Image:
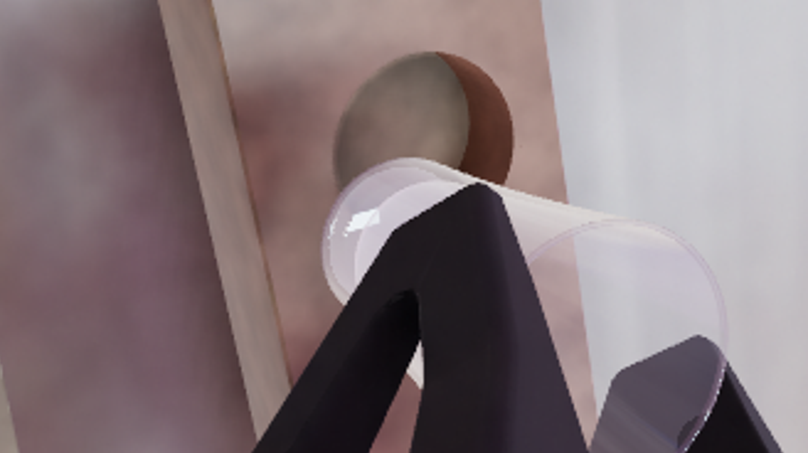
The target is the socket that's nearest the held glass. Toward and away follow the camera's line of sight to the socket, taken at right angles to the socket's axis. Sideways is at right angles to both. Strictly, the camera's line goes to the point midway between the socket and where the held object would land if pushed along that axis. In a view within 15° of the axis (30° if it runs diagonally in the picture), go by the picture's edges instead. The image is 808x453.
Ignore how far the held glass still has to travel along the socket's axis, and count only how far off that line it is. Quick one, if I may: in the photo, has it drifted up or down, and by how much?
Down, 13 mm
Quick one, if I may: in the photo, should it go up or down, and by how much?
Up, 13 mm
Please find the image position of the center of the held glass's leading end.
(398, 238)
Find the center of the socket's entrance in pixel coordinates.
(426, 150)
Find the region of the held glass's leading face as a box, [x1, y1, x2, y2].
[317, 155, 474, 319]
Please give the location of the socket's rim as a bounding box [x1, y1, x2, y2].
[333, 51, 513, 246]
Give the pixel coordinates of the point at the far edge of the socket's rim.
(500, 192)
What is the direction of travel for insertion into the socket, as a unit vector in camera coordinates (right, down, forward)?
[-0.47, -0.22, 0.85]
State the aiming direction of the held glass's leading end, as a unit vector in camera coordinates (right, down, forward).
[-0.48, -0.23, 0.85]
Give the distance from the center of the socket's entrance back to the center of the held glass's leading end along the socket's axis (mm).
5 mm
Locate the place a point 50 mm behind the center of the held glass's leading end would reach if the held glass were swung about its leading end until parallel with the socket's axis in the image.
(580, 352)
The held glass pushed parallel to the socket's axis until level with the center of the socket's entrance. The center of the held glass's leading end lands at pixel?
(384, 230)
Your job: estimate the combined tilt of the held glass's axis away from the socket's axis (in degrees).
0.9 deg
